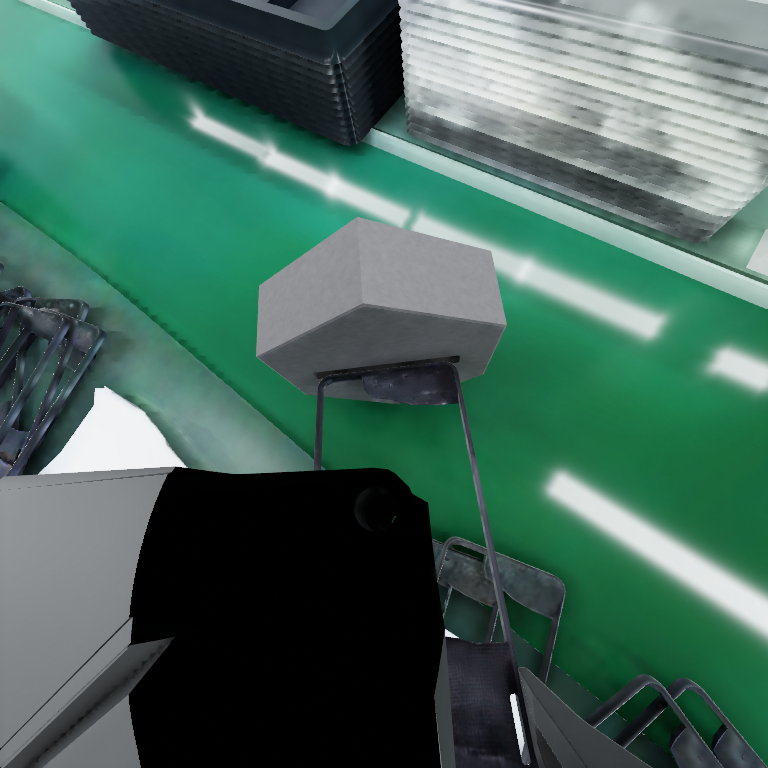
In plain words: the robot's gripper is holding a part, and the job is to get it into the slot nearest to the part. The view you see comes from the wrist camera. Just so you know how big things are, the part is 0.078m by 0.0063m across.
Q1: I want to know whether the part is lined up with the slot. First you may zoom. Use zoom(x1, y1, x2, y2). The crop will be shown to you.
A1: zoom(300, 260, 570, 530)
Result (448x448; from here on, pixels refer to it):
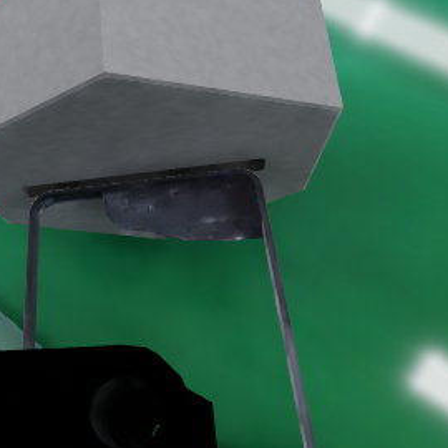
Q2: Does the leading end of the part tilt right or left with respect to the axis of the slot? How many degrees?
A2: right, 1°
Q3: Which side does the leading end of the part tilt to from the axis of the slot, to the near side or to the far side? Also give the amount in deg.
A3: far side, 13°
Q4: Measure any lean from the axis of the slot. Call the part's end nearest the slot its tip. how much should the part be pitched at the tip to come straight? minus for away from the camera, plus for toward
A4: +13°
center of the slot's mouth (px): (142, 178)
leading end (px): (143, 183)
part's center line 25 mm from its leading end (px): (148, 248)
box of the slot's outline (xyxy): [19, 157, 266, 197]
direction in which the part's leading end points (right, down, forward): [-0.06, -0.85, 0.52]
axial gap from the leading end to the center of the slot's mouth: 2 mm
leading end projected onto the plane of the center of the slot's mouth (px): (143, 178)
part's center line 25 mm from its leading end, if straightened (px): (149, 254)
